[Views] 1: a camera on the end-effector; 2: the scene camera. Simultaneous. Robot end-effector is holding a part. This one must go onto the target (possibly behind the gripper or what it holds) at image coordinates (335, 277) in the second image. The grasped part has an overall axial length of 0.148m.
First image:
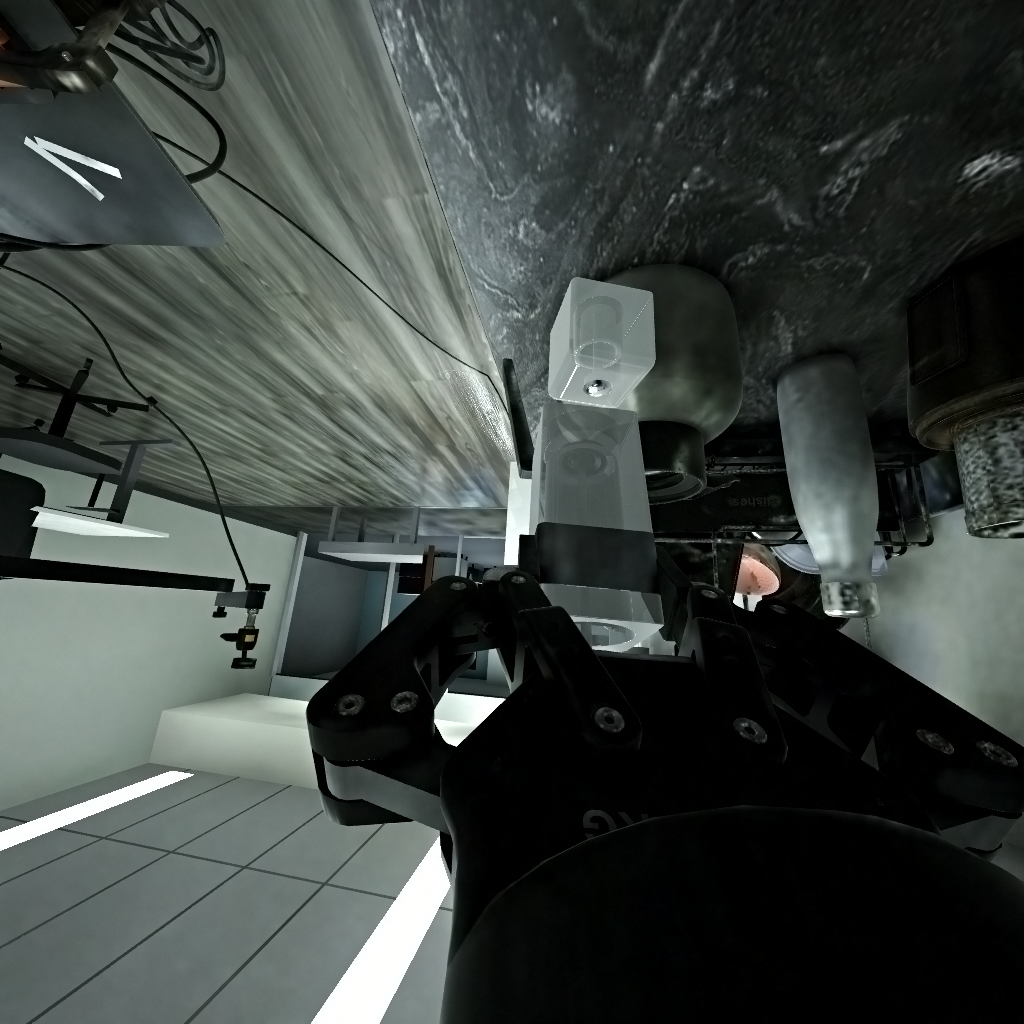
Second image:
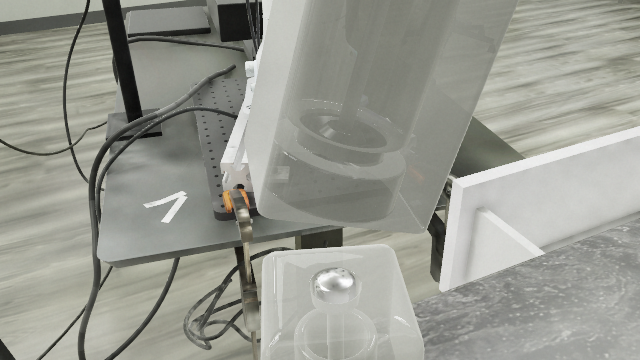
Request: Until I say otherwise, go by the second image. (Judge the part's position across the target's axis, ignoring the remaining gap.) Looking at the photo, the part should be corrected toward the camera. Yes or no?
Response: Yes

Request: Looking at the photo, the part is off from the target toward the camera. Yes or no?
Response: No

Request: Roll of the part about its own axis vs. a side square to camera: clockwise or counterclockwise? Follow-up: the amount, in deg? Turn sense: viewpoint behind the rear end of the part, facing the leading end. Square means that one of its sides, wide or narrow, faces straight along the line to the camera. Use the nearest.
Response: 20° counterclockwise

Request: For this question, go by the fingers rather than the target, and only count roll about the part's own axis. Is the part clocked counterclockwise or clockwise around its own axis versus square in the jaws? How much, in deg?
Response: 3° clockwise

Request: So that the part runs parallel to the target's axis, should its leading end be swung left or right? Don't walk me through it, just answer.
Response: Right

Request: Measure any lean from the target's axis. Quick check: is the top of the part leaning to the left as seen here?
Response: No.
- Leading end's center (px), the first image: (580, 437)
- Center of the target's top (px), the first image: (597, 392)
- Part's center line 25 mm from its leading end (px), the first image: (581, 475)
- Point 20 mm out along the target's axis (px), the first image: (597, 425)
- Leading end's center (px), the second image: (327, 183)
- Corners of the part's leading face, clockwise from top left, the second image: (242, 139), (377, 158), (428, 237), (257, 219)
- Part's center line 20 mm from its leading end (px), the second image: (346, 121)
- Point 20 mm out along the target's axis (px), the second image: (334, 224)
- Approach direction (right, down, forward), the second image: [0.02, 0.85, 0.52]
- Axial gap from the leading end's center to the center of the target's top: 28.2 mm
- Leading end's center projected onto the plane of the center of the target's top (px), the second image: (329, 258)
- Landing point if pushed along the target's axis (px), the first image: (581, 391)
